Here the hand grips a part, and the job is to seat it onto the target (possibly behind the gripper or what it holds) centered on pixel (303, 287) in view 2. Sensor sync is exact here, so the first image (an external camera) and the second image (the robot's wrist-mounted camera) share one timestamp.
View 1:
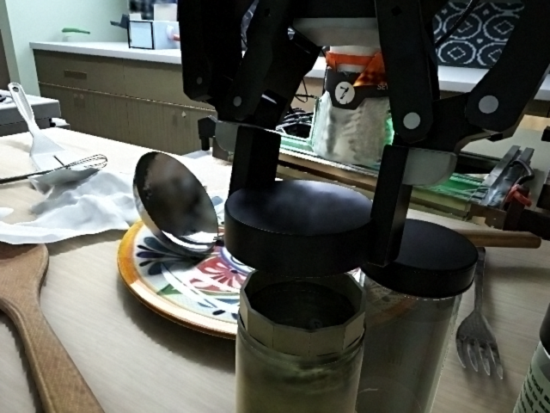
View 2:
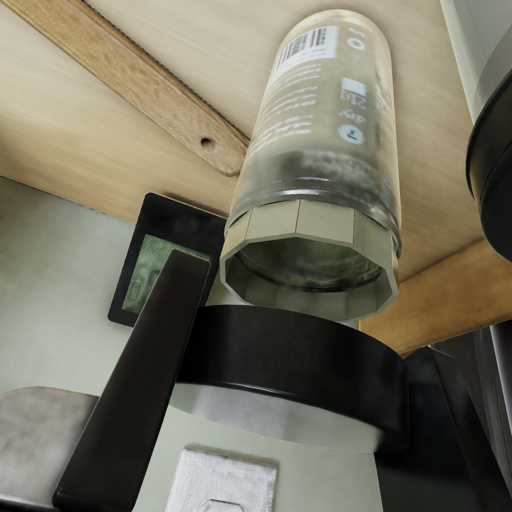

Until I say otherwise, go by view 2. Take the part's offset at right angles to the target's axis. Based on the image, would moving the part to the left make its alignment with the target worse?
Yes
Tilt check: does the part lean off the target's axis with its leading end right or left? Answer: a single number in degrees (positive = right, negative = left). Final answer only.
+1
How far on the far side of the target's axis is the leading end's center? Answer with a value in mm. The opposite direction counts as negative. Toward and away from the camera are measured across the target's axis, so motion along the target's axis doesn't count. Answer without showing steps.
-1.8
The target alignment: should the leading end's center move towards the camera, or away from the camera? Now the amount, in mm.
1.8 mm away
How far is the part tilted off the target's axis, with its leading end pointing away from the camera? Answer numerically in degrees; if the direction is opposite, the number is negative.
+1
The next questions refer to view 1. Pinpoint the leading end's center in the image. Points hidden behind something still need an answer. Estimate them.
[298, 239]
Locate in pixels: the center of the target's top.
[303, 290]
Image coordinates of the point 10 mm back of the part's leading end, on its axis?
[300, 212]
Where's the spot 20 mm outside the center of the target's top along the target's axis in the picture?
[307, 240]
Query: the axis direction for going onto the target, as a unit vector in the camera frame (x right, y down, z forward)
[-0.04, 0.92, 0.39]
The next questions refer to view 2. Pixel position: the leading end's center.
[281, 358]
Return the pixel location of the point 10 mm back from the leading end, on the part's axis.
[273, 406]
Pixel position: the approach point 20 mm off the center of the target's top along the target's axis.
[294, 366]
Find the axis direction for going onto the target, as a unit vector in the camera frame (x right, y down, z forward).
[0.18, -0.82, 0.53]
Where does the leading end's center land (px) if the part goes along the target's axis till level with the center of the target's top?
[292, 282]
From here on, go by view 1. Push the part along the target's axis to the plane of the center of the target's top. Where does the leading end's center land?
[295, 286]
